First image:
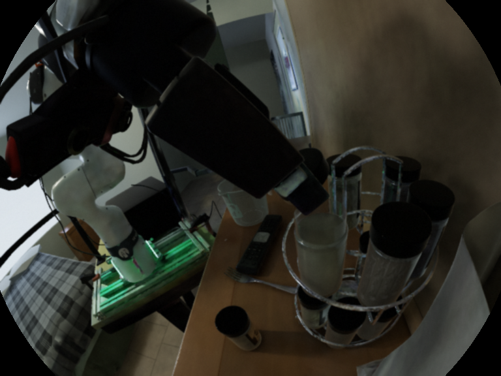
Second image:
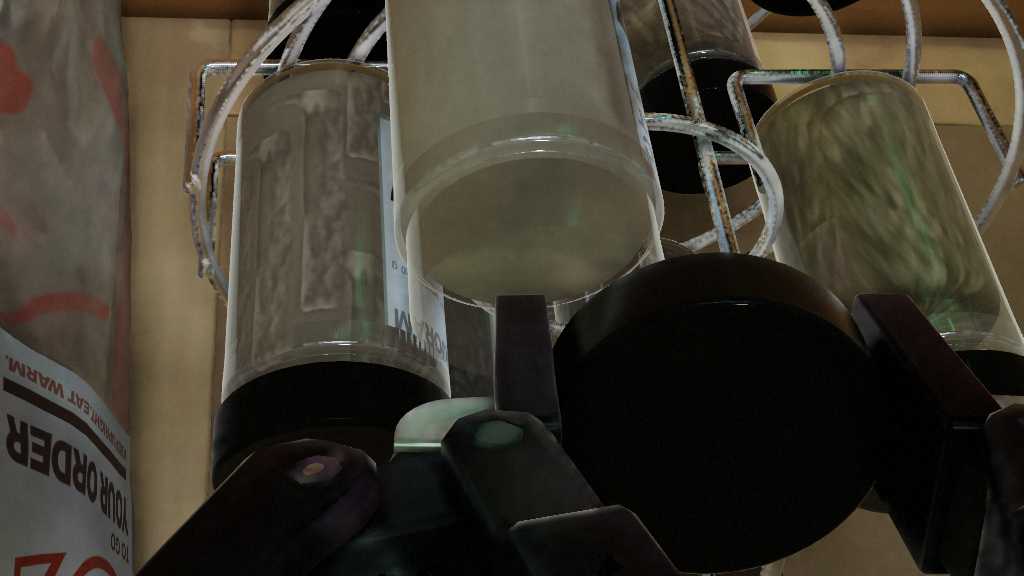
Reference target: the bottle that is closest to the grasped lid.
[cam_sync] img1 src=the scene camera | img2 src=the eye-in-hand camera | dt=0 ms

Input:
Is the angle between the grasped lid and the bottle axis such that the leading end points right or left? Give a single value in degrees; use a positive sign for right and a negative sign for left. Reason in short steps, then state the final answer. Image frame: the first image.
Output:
Leading end at (302, 178)
10 mm back along its center line: (296, 169)
If it were straight, that would be at (300, 166)
The difference has a component of 4.8 px left
At about 1.33 px/mm, that's 4.8 / 1.33 = 3.6 mm
Its tail end leans asin(3.6 / 10) = 21° that way, so its leading end points right
Final answer: 21

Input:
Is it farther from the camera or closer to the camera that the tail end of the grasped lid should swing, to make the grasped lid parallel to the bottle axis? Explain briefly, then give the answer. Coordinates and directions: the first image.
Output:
Leading end at (302, 178)
10 mm back along its center line: (296, 169)
If it were straight, that would be at (300, 166)
The difference has a component of 0.9 px closer to the camera
At about 0.5 px/mm, that's 0.9 / 0.5 = 1.8 mm
Its tail end leans asin(1.8 / 10) = 10° that way, so its leading end points farther from the camera
Final answer: farther

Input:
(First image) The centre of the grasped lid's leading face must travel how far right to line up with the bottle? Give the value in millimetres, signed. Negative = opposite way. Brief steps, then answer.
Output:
Leading end at (302, 178), bottle at (320, 227)
Gap along the axis ≈ 34.0 mm
Pushed straight on, it lands at (307, 214)
Its miss has a component of 12.2 px left
Scale that way ≈ 1.22 px/mm
Offset = 12.2 / 1.22 = 10.0 mm
Final answer: 10.0

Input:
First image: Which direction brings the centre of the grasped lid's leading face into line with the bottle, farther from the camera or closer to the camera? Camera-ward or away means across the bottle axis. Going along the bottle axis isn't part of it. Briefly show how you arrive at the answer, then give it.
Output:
The first image: leading end at (302, 178), bottle at (320, 227)
The second image: leading end at (704, 393), bottle at (531, 237)
Let g be the gap along the axis, d the offset away from the first image's camera, and s the offset to the right in the first image
s ≈ -10.0 mm
In the first image it looks 37.6 mm out along the axis: 0.76 g + 0.64 d + 0.03 s = 37.6
In the second image it looks 20.8 mm across the axis (right is positive): 0.94 d - 0.35 s = 20.8
Solving: g = 34.4 mm, d = 18.4 mm
Final answer: closer
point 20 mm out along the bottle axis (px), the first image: (319, 205)
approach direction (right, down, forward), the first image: [0.25, 0.88, 0.41]
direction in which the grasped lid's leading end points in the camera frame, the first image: [0.61, 0.67, 0.43]
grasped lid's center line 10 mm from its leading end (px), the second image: (714, 438)
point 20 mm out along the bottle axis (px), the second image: (546, 342)
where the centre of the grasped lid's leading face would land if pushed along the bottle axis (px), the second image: (662, 207)
